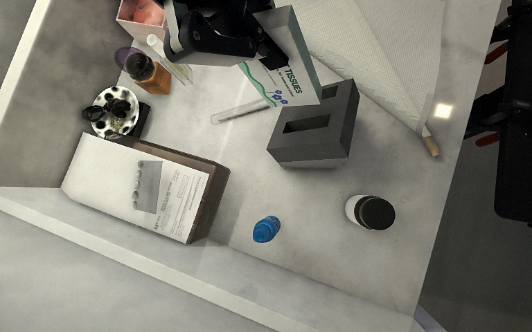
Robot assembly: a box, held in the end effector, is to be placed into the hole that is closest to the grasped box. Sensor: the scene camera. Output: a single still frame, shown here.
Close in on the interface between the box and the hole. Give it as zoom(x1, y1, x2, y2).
zoom(220, 40, 340, 160)
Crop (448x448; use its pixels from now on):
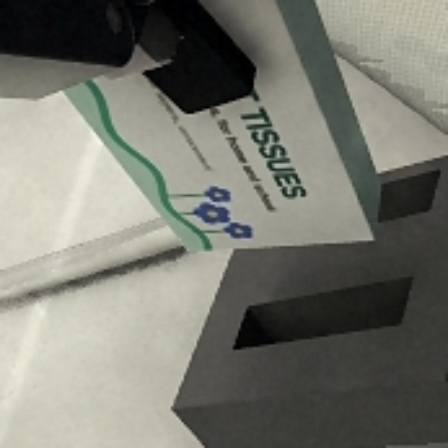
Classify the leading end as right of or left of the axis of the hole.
Right
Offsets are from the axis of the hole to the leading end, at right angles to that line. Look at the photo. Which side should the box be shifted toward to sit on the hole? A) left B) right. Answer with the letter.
A
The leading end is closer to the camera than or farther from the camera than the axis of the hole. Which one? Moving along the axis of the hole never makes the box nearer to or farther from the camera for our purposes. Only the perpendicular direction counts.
Farther
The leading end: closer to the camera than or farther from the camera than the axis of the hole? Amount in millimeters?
Farther, 6.3 mm
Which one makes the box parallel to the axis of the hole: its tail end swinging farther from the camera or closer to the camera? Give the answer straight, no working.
Farther
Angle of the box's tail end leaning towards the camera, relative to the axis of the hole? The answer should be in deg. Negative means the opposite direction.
22
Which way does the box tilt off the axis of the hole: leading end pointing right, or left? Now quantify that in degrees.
Left, 1 degree
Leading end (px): (281, 220)
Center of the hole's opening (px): (318, 314)
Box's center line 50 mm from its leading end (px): (229, 129)
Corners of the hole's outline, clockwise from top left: (247, 306), (414, 275), (401, 325), (231, 350)
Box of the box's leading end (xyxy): [187, 185, 382, 252]
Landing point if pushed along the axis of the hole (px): (328, 295)
